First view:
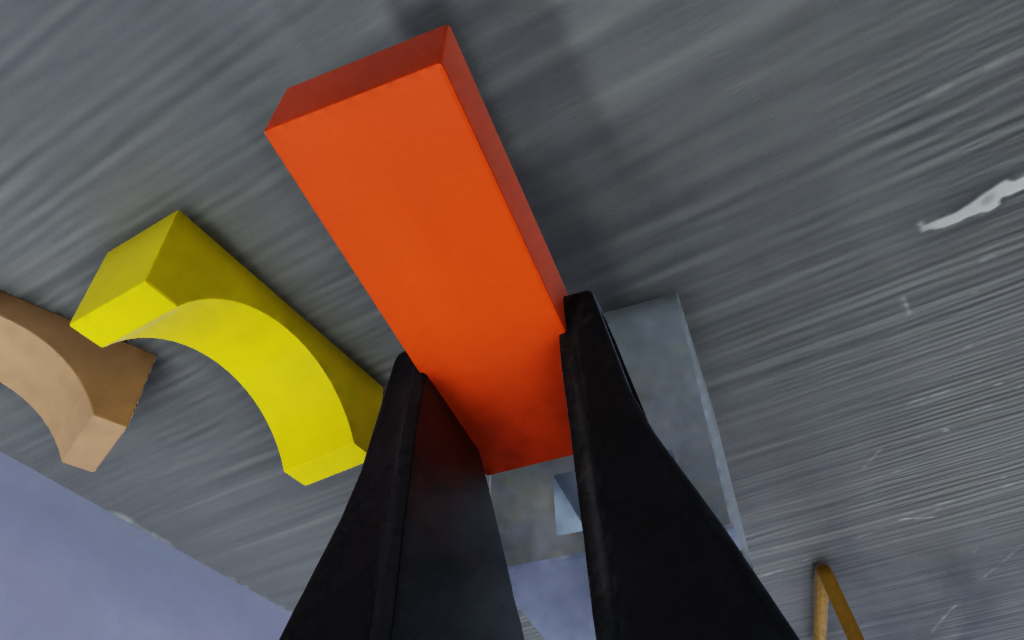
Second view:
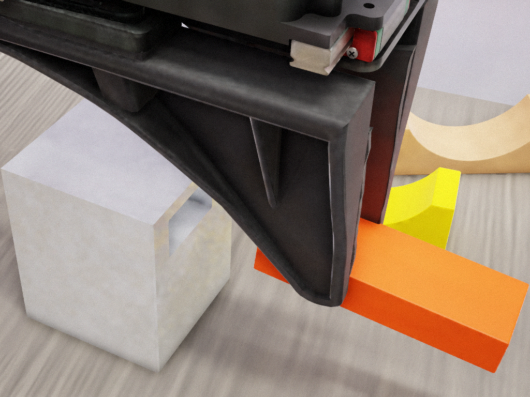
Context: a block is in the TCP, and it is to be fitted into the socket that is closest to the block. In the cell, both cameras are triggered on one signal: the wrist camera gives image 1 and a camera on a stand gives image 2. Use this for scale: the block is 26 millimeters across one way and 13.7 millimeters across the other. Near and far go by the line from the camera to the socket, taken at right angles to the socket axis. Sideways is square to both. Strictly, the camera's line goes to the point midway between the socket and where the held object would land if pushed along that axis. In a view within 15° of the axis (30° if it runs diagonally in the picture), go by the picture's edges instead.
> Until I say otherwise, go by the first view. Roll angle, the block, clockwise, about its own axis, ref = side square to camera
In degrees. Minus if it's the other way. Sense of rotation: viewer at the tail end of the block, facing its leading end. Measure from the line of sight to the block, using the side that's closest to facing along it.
+19

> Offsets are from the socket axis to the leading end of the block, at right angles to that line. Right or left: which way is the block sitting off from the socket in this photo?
left

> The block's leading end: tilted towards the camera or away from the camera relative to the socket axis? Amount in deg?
5° towards
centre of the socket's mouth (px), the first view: [615, 492]
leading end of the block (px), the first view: [549, 433]
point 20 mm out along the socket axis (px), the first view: [588, 440]
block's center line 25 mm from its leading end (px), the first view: [500, 343]
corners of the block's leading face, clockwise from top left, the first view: [488, 423], [611, 391], [618, 444], [486, 477]
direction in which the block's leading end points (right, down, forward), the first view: [0.37, 0.71, 0.60]
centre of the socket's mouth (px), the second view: [191, 213]
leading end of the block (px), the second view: [273, 227]
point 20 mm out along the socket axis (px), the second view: [248, 234]
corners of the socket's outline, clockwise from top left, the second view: [212, 171], [211, 207], [169, 257], [168, 221]
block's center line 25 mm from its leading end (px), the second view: [348, 259]
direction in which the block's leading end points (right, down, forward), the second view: [-0.90, -0.37, 0.24]
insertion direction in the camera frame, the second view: [-0.90, -0.31, 0.31]
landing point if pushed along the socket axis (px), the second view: [201, 201]
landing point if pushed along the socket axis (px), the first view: [587, 499]
